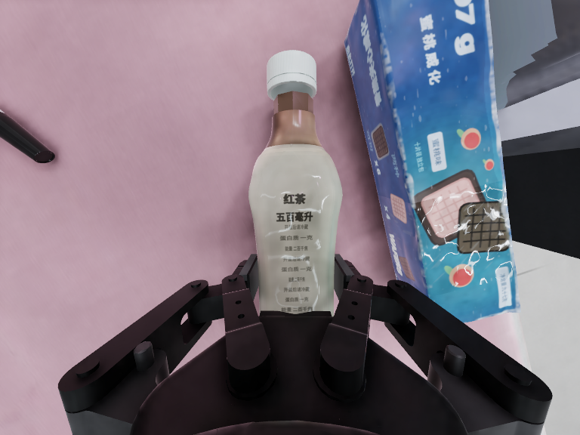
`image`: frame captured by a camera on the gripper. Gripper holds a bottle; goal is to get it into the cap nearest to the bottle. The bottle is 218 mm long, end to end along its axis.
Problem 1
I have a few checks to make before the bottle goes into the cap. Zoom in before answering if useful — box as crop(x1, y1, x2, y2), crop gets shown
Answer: crop(200, 40, 400, 240)
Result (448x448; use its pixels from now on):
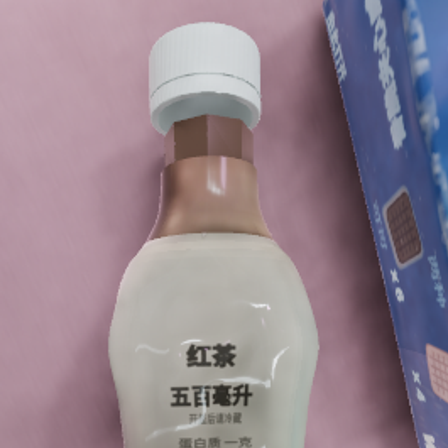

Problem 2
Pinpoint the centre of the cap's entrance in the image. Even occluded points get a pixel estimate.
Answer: [205, 120]

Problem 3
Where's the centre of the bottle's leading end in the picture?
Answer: [208, 135]

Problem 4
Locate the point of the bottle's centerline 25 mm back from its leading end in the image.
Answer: [209, 226]

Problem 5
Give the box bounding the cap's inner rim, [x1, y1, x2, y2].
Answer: [157, 96, 253, 140]

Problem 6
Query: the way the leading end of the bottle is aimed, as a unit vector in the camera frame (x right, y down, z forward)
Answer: [-0.01, -0.99, -0.16]

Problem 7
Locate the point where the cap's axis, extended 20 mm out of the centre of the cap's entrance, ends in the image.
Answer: [206, 196]

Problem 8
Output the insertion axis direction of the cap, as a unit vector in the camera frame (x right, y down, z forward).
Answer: [-0.02, -0.98, -0.17]

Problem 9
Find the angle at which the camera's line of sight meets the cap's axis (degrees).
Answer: 67 degrees

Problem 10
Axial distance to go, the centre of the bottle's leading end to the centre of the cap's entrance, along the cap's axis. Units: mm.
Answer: 3.0 mm

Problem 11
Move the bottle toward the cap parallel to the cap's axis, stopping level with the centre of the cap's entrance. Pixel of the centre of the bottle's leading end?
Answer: [208, 124]

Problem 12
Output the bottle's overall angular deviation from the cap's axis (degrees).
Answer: 1 degree
